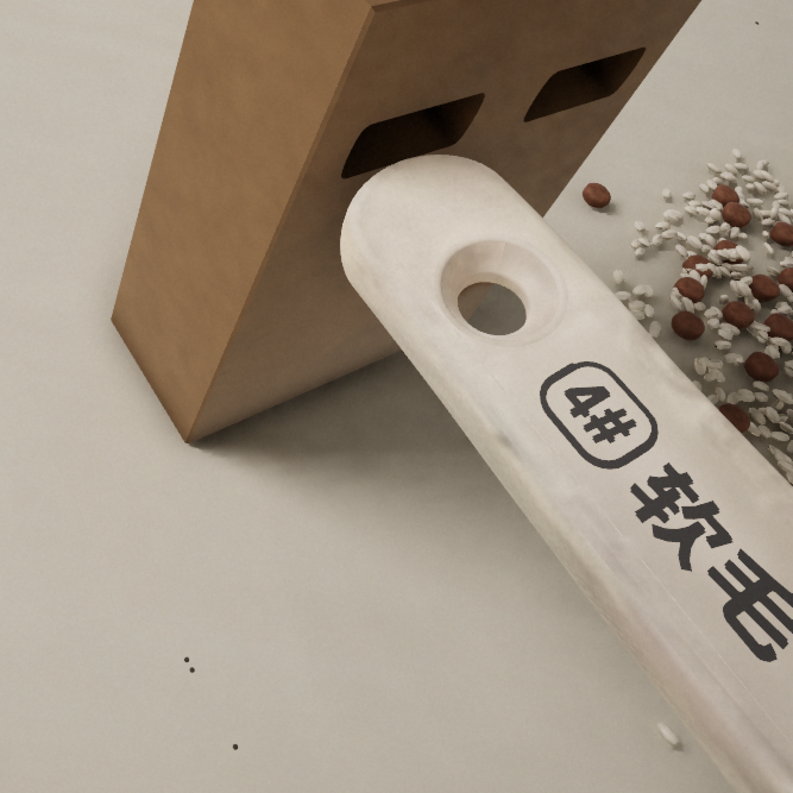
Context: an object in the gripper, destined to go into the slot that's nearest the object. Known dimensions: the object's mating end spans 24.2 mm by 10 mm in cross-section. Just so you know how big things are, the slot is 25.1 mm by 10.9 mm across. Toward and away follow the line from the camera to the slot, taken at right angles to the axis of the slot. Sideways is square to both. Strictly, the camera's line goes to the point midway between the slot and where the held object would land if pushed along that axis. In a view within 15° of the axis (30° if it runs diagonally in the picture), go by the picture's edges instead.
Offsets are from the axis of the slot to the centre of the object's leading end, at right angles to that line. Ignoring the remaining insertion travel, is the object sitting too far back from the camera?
No.
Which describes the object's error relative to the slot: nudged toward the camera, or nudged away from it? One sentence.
It's nudged toward the camera.
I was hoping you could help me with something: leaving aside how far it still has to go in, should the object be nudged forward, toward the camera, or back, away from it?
back
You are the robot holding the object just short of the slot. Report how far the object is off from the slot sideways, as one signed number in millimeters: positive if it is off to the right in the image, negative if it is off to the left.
-7.5 mm
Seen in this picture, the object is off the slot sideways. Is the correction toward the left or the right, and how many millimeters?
Toward the right, 7.5 mm
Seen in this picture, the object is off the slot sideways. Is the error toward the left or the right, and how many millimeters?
Toward the left, 7.5 mm
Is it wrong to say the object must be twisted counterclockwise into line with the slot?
Yes
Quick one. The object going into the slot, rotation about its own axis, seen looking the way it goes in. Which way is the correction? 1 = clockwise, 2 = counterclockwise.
1
